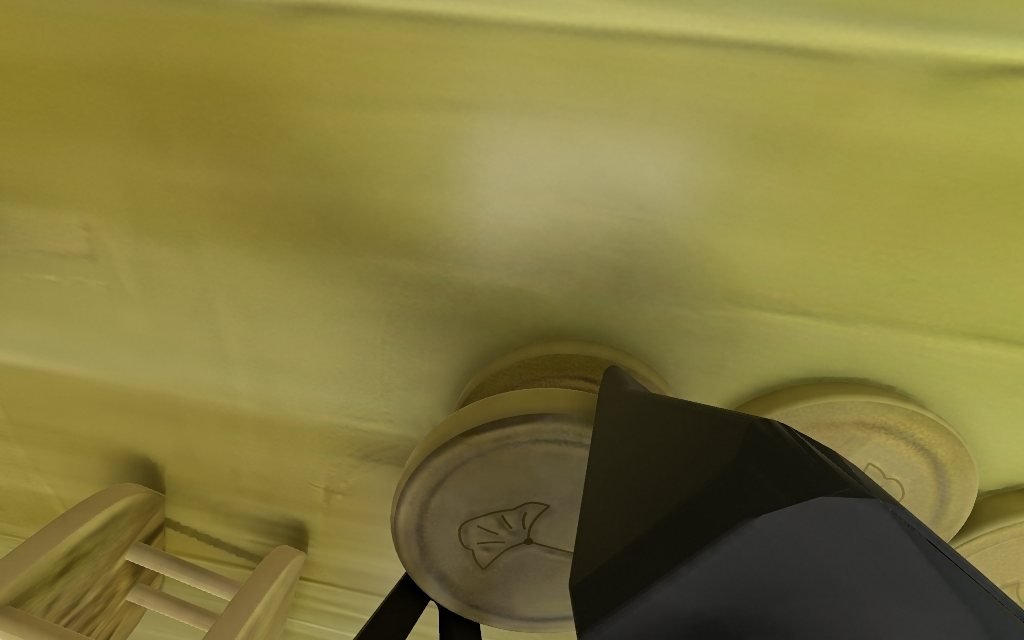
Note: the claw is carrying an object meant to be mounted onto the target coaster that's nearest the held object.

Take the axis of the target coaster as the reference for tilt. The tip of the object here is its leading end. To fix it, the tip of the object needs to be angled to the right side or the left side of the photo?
It needs to be angled to the right side.
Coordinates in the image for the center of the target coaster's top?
[566, 459]
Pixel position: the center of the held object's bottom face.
[542, 508]
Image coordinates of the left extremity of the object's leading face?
[400, 509]
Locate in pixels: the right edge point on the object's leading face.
[686, 508]
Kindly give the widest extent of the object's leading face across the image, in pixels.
288
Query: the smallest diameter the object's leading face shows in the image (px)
216
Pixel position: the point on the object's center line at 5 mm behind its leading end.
[543, 524]
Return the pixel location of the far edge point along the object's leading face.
[541, 602]
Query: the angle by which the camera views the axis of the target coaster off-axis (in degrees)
42
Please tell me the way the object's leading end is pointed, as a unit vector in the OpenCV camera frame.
[0.01, -0.37, 0.93]
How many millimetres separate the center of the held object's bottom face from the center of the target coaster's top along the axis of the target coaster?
20.0 mm
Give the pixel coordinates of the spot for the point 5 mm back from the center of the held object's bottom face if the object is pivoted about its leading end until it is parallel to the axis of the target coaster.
[541, 524]
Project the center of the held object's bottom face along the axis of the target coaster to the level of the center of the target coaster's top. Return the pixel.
[546, 457]
